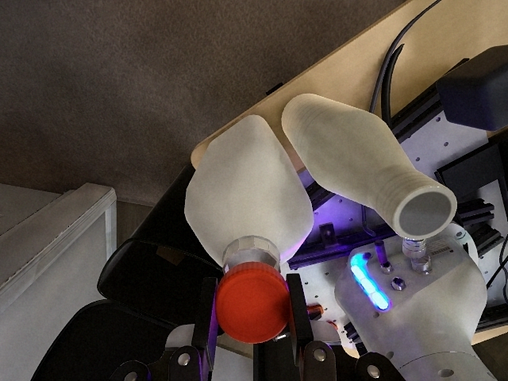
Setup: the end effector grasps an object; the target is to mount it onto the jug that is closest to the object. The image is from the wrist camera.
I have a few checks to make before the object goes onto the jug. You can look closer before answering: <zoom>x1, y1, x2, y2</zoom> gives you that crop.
<zoom>190, 210, 340, 360</zoom>
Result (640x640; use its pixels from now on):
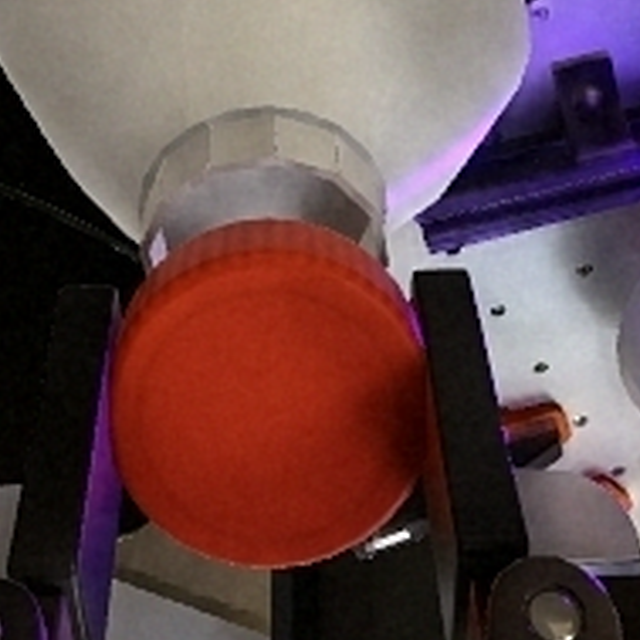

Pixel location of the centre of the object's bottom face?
(269, 361)

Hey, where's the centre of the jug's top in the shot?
(265, 258)

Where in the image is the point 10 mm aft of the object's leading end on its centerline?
(269, 403)

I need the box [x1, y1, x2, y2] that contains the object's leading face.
[118, 215, 420, 504]

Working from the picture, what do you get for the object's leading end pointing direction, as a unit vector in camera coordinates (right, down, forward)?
[0.00, -0.09, 1.00]

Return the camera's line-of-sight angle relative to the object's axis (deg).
28 deg

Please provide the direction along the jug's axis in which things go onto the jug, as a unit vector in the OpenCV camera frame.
[-0.02, -0.42, 0.91]

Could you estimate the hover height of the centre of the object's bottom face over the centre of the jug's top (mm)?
11.5 mm

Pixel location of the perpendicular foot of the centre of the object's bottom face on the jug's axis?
(267, 322)

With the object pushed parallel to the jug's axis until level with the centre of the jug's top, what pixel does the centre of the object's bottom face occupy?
(268, 296)

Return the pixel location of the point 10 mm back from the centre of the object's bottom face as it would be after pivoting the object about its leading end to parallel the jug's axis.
(271, 427)

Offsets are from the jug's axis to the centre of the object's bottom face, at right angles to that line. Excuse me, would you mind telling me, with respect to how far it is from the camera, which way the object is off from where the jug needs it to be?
Too far from the camera

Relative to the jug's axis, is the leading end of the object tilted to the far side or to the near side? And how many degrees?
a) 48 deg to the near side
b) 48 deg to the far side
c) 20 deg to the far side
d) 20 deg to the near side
c

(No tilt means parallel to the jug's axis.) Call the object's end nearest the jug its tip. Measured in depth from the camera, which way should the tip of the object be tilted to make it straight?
Toward the camera

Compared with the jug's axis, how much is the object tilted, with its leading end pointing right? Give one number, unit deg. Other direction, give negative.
1
